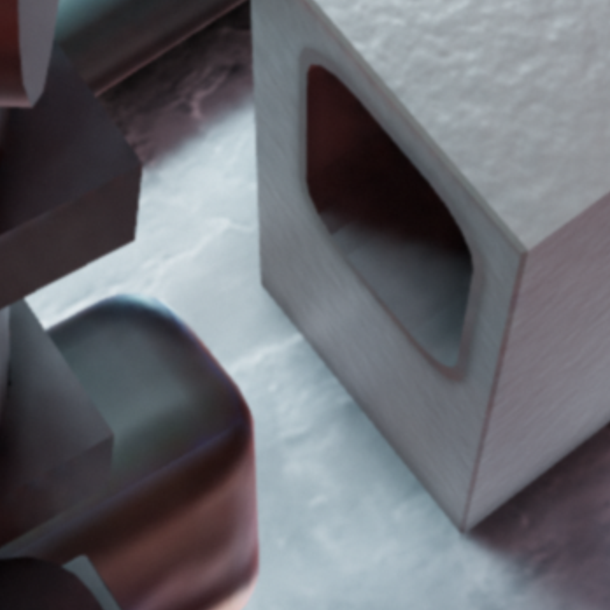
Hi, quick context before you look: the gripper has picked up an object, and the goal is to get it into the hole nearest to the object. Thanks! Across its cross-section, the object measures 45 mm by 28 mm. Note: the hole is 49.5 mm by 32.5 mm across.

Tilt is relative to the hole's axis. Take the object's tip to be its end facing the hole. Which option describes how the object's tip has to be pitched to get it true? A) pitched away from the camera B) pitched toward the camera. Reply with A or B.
B

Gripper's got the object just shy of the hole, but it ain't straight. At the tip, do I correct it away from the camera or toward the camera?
Toward

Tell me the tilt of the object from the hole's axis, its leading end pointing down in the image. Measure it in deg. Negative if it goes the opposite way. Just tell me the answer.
6

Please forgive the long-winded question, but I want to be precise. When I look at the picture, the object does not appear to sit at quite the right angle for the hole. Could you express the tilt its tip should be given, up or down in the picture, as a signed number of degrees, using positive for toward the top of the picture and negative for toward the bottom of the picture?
+6°

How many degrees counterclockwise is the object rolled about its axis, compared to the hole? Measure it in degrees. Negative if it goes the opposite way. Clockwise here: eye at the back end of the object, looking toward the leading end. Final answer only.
13

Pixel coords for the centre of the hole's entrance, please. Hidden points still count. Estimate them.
(384, 222)

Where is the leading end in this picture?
(219, 433)

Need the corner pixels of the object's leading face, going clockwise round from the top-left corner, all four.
(166, 282), (264, 403), (269, 575), (180, 458)

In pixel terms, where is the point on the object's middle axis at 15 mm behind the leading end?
(112, 495)

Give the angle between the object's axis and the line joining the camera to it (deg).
74

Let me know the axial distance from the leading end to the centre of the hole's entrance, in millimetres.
32.2

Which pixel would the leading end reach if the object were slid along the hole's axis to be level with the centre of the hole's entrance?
(428, 282)

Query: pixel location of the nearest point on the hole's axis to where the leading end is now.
(174, 369)
